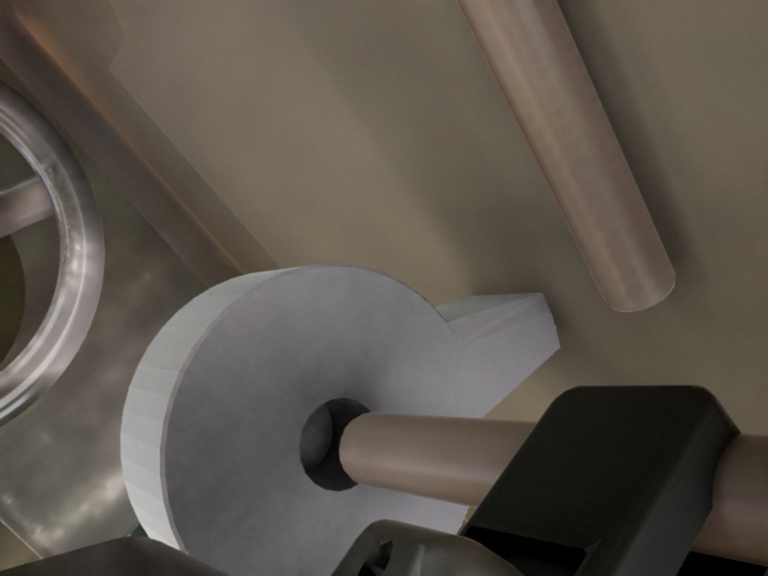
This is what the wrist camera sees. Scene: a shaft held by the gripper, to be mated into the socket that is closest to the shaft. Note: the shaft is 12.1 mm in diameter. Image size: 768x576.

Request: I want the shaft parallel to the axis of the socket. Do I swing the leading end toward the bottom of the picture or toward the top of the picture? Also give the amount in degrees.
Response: Up, 3.3 degrees
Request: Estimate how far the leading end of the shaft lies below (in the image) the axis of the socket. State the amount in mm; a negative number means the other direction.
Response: -0.4
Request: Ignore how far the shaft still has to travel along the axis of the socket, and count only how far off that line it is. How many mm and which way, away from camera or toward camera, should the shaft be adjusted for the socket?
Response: 1.9 mm toward the camera.
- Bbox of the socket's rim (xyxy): [299, 397, 380, 491]
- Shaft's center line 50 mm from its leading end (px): (587, 476)
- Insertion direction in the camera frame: [-0.53, 0.04, 0.85]
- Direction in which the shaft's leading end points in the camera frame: [-0.53, 0.10, 0.84]
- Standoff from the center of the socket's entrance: 5.9 mm
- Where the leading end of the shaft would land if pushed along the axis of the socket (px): (350, 444)
